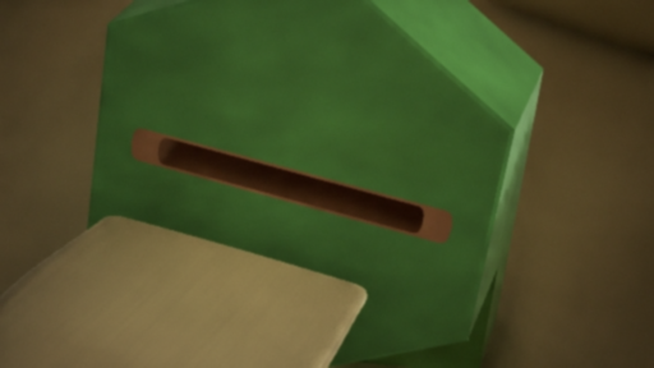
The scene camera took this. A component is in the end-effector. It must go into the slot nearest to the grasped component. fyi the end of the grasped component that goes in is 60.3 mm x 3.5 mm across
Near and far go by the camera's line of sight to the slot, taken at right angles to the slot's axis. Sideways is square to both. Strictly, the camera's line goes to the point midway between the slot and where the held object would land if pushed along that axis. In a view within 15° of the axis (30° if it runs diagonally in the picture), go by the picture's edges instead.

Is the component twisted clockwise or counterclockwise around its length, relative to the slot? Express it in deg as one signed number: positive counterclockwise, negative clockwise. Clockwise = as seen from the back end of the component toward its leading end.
0
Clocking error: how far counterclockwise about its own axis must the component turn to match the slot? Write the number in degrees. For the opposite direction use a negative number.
0
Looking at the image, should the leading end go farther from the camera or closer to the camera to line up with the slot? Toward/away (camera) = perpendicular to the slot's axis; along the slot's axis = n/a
closer
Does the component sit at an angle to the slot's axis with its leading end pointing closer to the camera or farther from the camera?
farther
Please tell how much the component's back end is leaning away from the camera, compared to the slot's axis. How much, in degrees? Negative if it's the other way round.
-7
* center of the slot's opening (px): (288, 185)
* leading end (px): (237, 253)
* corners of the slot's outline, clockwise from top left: (159, 136), (425, 208), (420, 235), (156, 162)
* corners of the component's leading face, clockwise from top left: (120, 213), (361, 281), (358, 294), (118, 225)
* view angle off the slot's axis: 31°
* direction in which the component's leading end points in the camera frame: [0.25, -0.29, 0.92]
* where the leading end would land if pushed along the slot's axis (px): (280, 193)
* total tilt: 8°
